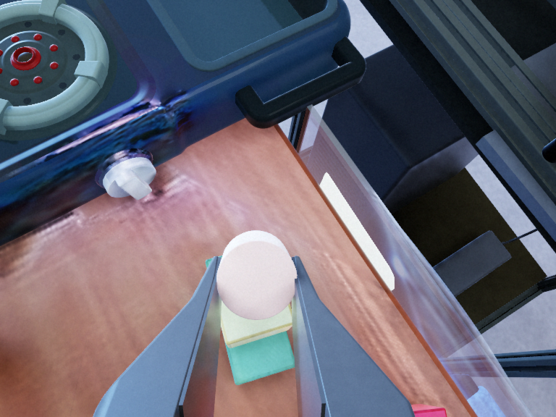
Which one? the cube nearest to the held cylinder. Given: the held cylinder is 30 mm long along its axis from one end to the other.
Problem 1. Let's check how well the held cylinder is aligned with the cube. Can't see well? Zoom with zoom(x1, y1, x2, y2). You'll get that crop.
zoom(150, 150, 380, 380)
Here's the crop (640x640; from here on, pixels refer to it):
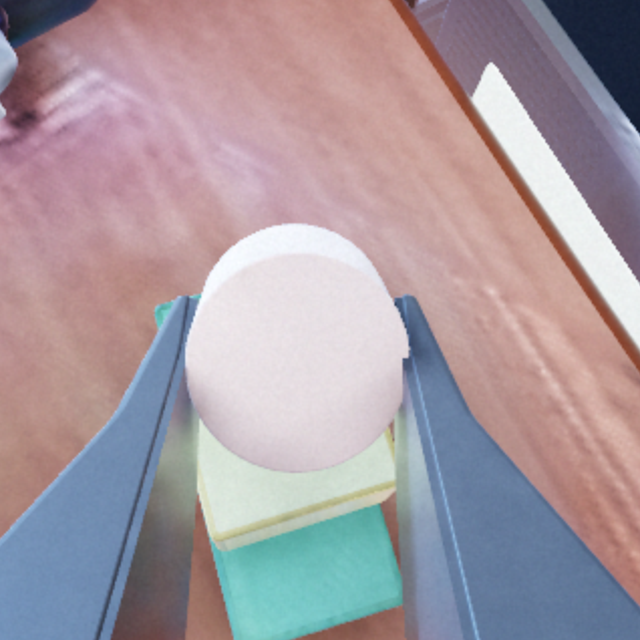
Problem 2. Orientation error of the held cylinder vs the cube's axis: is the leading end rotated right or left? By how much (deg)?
0.4° right
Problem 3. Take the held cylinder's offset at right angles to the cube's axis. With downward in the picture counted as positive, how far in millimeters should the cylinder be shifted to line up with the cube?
+14 mm
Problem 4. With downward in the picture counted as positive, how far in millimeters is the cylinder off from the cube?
-14 mm
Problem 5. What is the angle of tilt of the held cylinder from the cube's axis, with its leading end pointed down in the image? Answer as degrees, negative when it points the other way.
-24.2
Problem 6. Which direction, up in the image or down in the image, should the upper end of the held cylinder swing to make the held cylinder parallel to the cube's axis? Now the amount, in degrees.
24.2° up
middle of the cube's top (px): [283, 420]
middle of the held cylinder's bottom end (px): [294, 318]
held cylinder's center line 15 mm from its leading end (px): [296, 338]
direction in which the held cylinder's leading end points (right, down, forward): [-0.07, -0.07, 1.00]
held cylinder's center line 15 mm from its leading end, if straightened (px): [297, 293]
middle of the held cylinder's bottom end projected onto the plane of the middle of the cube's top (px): [292, 333]
